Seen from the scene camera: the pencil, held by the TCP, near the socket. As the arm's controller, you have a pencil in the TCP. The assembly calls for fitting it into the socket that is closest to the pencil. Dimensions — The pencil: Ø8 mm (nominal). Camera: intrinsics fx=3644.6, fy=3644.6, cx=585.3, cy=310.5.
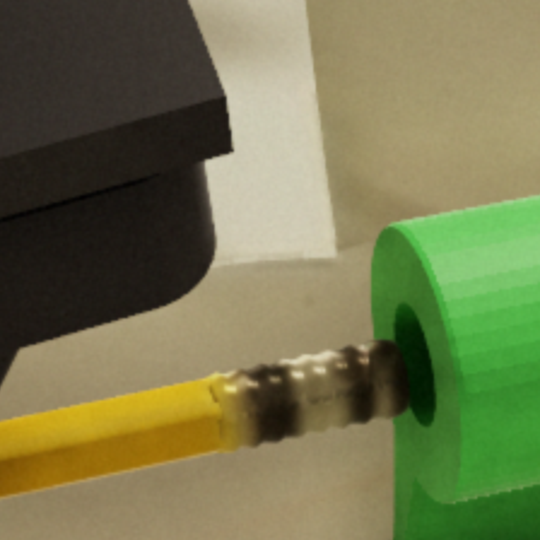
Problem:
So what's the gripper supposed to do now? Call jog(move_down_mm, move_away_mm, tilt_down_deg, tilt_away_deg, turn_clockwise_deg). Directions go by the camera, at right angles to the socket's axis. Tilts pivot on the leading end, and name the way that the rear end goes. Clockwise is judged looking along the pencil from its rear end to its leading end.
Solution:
jog(-0.8, -1.3, -1, 0, 0)
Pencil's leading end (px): x=398, y=375
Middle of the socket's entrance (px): x=414, y=364
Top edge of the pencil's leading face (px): x=390, y=336
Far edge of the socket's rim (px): x=398, y=368
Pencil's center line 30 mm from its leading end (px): x=100, y=439
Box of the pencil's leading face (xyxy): [385, 336, 411, 415]
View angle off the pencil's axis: 75.2°
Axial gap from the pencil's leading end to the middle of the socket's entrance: 1 mm
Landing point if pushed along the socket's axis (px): x=412, y=373
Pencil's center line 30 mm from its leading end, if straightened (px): x=99, y=436
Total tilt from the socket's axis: 0.6°
